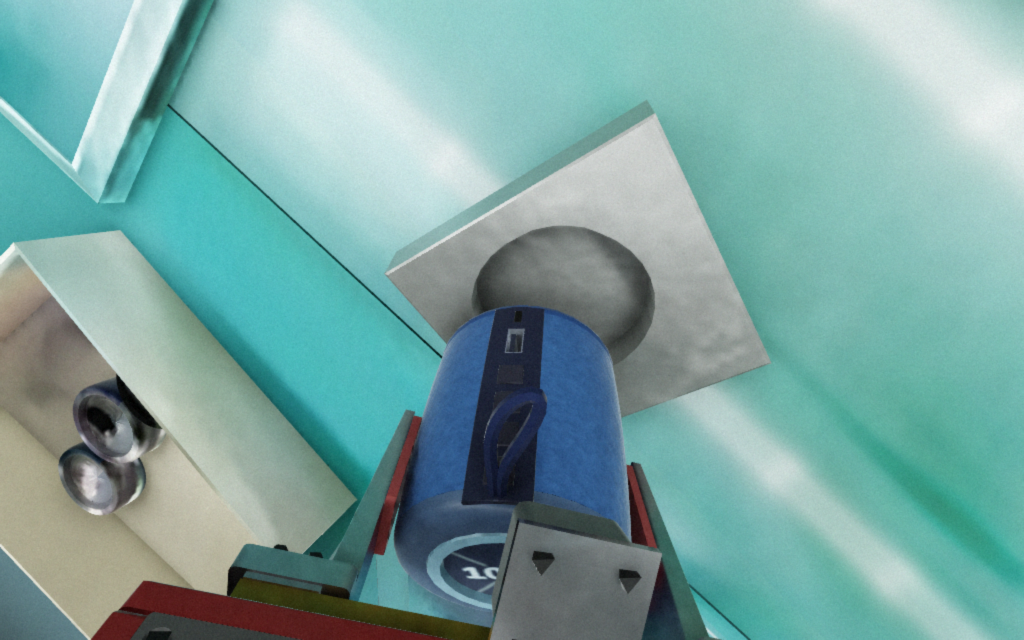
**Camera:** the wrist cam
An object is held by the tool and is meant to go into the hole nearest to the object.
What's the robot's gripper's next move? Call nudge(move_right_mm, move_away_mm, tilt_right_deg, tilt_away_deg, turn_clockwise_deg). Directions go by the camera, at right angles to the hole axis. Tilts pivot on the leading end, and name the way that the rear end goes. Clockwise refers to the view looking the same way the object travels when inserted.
nudge(13.8, -27.5, 1, -3, 0)
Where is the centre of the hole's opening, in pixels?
(561, 310)
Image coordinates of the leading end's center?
(527, 370)
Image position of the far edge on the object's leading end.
(526, 424)
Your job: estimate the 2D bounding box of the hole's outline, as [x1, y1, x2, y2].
[472, 225, 654, 378]
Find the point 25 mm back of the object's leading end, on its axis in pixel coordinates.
(523, 414)
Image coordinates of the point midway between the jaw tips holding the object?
(516, 464)
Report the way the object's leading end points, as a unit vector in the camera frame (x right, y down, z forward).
[0.08, -0.63, 0.77]
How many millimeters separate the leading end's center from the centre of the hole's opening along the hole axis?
8.0 mm
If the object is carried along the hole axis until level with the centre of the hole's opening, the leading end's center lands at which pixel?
(527, 358)
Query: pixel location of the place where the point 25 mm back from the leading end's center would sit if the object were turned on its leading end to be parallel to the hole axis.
(523, 412)
